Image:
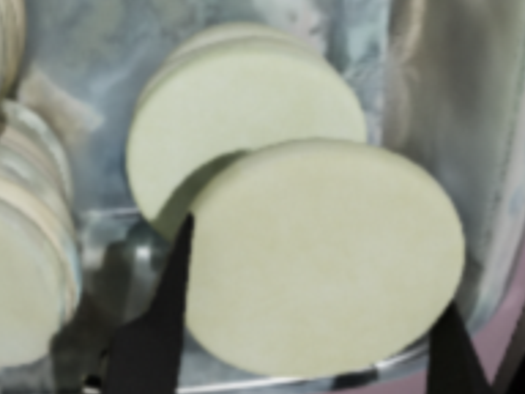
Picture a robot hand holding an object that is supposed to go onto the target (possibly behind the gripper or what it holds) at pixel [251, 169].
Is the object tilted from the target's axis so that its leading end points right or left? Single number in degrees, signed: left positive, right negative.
0
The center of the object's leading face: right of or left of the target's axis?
Right
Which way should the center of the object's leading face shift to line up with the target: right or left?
Left
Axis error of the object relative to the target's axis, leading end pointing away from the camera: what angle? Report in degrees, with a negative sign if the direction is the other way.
0
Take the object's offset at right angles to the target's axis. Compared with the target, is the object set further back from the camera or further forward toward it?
Further back
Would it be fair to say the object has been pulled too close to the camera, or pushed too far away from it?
pushed
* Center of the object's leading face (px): (320, 263)
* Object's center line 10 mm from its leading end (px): (328, 288)
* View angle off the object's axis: 40°
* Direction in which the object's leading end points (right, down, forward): [-0.20, -0.54, 0.82]
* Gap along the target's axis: 35.2 mm
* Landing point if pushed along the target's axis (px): (296, 195)
